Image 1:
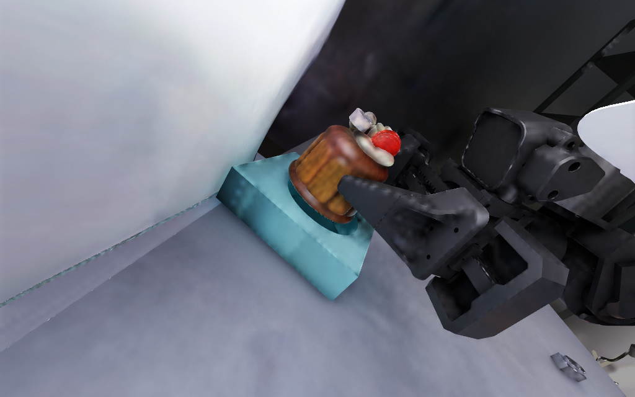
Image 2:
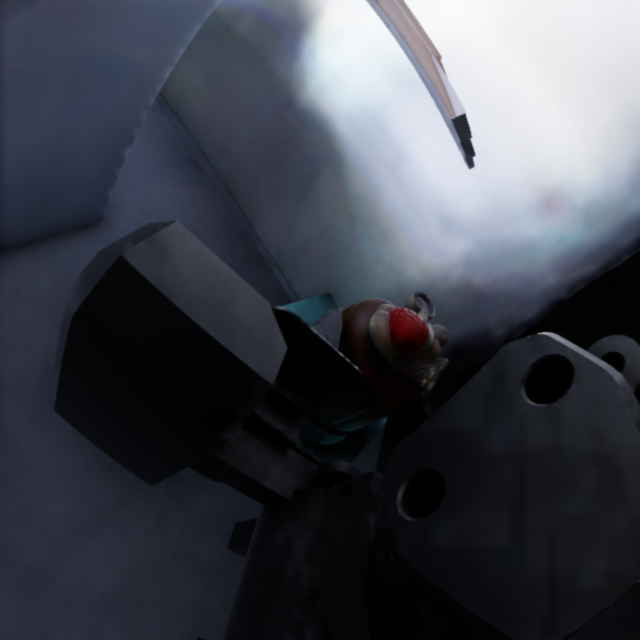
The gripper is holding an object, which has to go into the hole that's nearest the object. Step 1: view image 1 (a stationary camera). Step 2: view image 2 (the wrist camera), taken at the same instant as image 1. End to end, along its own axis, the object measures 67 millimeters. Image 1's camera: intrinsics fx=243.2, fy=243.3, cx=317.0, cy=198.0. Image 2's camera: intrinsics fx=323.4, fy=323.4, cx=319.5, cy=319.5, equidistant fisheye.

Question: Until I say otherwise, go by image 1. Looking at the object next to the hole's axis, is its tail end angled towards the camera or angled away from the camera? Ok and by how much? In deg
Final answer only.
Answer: 1° towards

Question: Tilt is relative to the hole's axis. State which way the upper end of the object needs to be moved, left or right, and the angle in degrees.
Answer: Left, 4 degrees

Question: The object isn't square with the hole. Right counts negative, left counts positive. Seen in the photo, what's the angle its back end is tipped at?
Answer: -4°

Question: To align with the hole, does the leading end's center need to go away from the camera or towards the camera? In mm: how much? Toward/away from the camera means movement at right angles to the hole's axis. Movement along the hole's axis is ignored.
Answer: 2.1 mm towards

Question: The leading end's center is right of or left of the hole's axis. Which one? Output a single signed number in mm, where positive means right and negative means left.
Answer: -6.7

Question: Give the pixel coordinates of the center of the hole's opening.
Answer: (324, 201)

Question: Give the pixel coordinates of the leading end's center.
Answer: (321, 191)

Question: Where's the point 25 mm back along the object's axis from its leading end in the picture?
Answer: (342, 168)

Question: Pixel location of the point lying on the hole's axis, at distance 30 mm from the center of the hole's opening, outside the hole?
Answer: (347, 172)

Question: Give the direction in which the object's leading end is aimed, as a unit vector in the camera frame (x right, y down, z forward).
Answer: [-0.61, 0.66, 0.44]

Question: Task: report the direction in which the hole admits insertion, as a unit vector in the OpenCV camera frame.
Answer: [-0.55, 0.71, 0.43]

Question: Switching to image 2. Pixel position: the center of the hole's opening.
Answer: (318, 384)

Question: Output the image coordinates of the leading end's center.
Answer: (332, 379)

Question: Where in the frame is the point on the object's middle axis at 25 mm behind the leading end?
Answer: (366, 363)

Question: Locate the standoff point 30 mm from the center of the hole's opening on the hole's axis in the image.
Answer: (361, 363)

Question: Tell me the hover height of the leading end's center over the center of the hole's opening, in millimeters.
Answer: 4.3

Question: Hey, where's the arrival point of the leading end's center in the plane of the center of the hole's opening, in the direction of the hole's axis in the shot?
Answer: (327, 382)

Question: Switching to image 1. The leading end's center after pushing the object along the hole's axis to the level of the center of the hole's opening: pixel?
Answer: (318, 195)

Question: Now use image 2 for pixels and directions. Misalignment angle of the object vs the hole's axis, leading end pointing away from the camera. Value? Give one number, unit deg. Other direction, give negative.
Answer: 5

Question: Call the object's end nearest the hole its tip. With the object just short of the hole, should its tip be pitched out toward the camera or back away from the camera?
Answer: Out toward the camera
